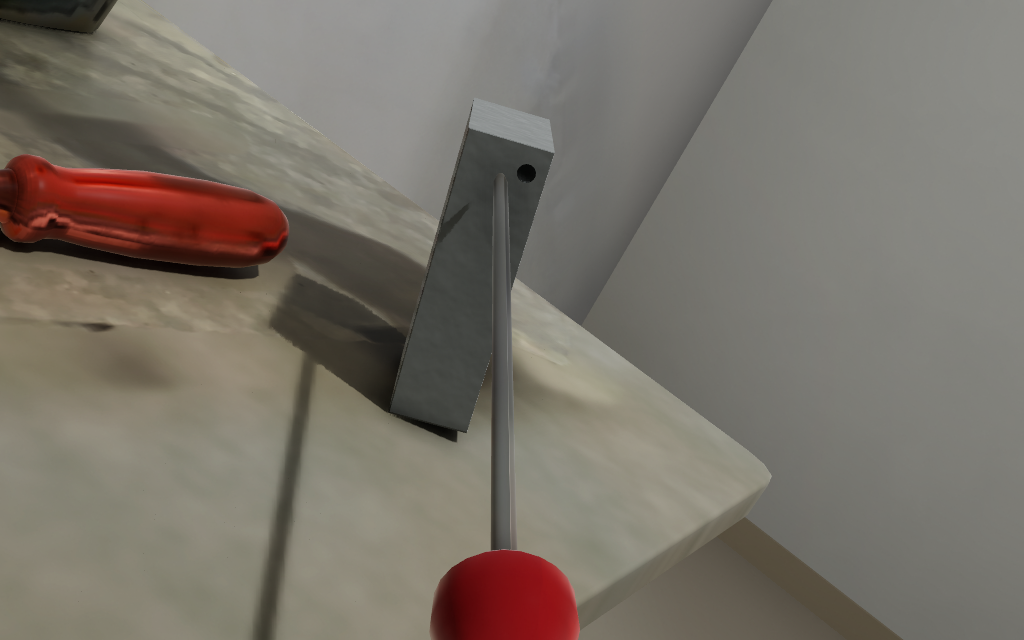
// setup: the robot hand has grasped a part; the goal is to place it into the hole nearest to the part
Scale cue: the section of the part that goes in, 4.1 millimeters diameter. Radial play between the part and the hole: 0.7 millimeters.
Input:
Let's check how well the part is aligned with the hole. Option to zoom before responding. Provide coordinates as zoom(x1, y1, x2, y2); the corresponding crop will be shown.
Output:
zoom(440, 110, 560, 230)
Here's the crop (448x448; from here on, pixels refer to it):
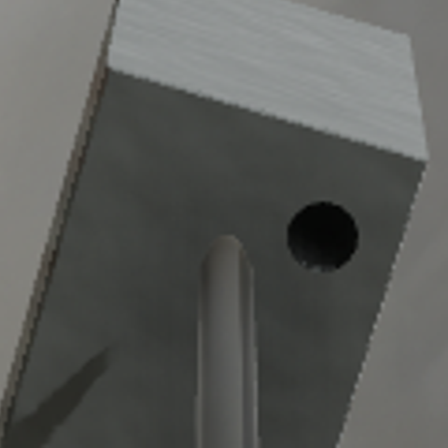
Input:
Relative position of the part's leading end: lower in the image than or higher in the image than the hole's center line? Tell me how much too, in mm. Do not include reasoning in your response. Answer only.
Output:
0.5 mm higher
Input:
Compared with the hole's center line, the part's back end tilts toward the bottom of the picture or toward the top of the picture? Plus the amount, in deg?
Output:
8 deg down
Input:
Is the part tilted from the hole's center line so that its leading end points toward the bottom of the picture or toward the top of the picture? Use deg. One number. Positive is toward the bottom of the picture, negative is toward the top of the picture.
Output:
-8
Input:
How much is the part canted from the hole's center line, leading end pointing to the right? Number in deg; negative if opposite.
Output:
-1
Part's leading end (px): [225, 241]
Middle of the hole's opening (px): [322, 237]
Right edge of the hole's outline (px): [358, 237]
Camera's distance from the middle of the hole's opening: 31.0 cm
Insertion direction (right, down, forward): [0.00, -0.36, 0.93]
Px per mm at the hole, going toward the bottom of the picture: 13.0
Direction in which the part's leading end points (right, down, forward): [-0.01, -0.49, 0.87]
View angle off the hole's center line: 14 deg
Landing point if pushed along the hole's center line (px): [226, 231]
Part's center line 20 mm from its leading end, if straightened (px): [222, 309]
